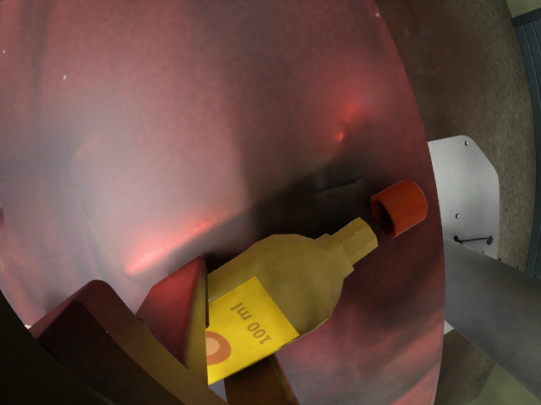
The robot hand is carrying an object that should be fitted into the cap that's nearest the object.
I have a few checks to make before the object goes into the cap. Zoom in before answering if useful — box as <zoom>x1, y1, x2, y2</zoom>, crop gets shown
<zoom>190, 120, 410, 340</zoom>
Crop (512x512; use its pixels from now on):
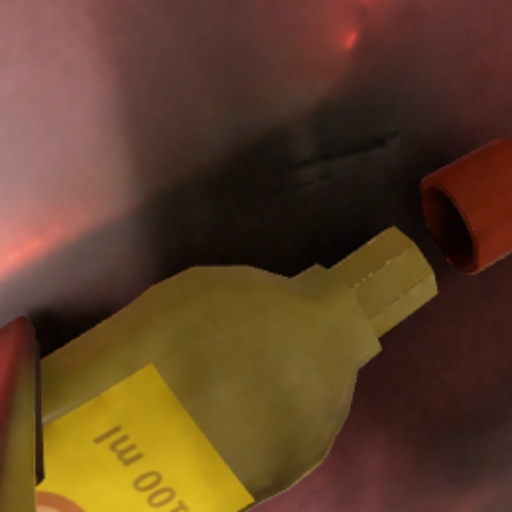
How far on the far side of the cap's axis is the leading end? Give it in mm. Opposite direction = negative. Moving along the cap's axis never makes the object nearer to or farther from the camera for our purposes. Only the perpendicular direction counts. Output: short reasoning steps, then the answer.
Leading end at (410, 261), cap at (446, 227)
Gap along the axis ≈ 8.7 mm
Pushed straight in, it lands at (449, 240)
Its miss has a component of 3.5 px away from the camera
Scale that way ≈ 1.99 px/mm
Offset = 3.5 / 1.99 = 1.8 mm
Answer: 1.8
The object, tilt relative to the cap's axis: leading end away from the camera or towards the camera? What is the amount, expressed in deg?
1 degree away
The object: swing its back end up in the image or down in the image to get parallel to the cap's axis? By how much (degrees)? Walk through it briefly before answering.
Leading end at (410, 261)
50 mm back along its center line: (180, 416)
If it were straight, that would be at (162, 383)
The difference has a component of 37.7 px down in the image
At about 5.58 px/mm, that's 37.7 / 5.58 = 6.8 mm
Its back end leans asin(6.8 / 50) = 8° that way, so its leading end points up in the image
Answer: 8 degrees up
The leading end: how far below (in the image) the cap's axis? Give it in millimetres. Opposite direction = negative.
2.3
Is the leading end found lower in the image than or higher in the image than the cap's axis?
lower
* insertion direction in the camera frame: [0.90, -0.43, 0.03]
